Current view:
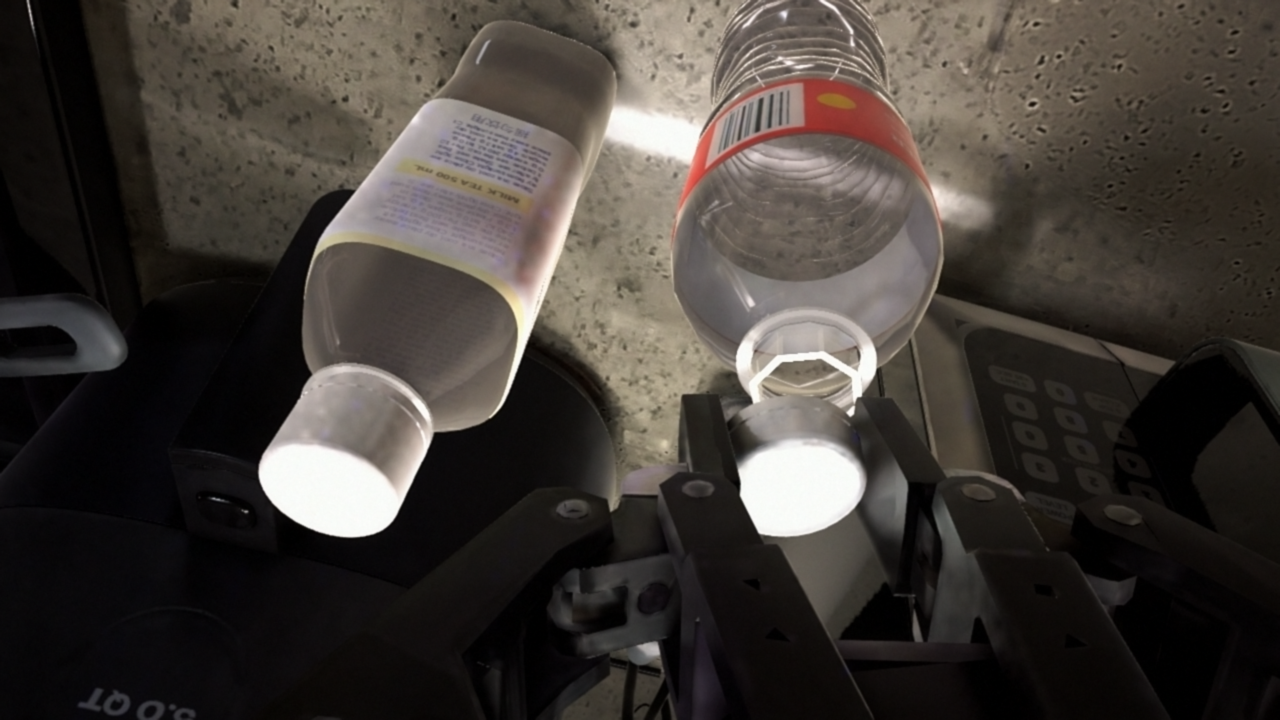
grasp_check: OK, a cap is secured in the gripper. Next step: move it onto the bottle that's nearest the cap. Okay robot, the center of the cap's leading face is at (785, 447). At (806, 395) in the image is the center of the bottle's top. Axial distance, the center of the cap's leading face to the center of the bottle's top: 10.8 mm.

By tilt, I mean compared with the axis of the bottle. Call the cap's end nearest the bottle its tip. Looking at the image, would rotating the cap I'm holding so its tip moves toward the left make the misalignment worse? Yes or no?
Yes

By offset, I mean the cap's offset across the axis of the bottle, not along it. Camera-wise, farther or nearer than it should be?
Farther

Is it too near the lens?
No
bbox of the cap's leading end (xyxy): [713, 394, 858, 496]
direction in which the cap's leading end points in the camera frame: [-0.01, -0.63, 0.78]
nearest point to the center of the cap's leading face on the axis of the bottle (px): (807, 433)
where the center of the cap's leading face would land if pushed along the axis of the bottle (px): (784, 410)
